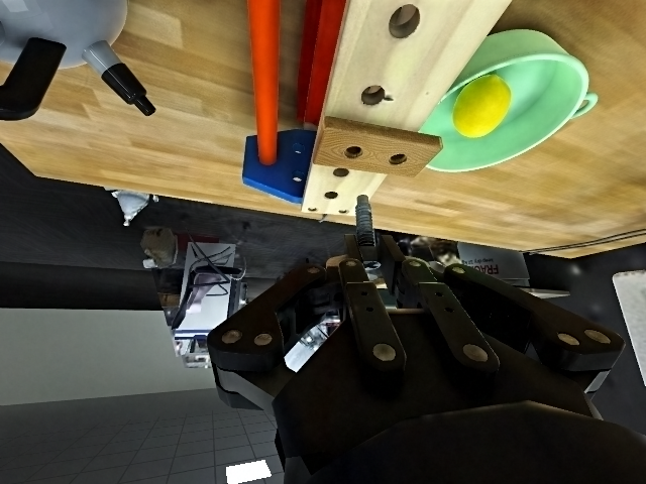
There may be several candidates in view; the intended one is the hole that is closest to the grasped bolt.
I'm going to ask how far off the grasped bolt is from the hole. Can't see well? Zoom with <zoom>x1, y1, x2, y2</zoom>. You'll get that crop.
<zoom>290, 120, 430, 260</zoom>
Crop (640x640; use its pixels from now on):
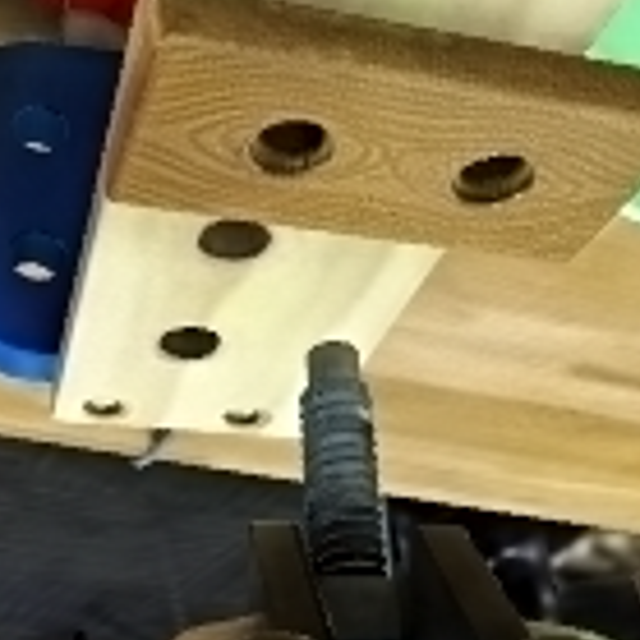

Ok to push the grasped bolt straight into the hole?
No. Tilt the grasped bolt's back end 5° farther from the camera, pivoting on its leading end. Shift the grasped bolt 4.2 mm left and 8.4 mm closer to the camera. Then slide it straight in.
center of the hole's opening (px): (291, 150)
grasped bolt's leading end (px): (332, 354)
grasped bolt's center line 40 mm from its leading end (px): (348, 586)
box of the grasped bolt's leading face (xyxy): [305, 338, 358, 369]
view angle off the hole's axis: 52°
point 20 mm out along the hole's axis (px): (298, 256)
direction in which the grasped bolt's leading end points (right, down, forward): [0.00, -0.91, 0.42]
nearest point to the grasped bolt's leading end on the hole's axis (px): (303, 329)
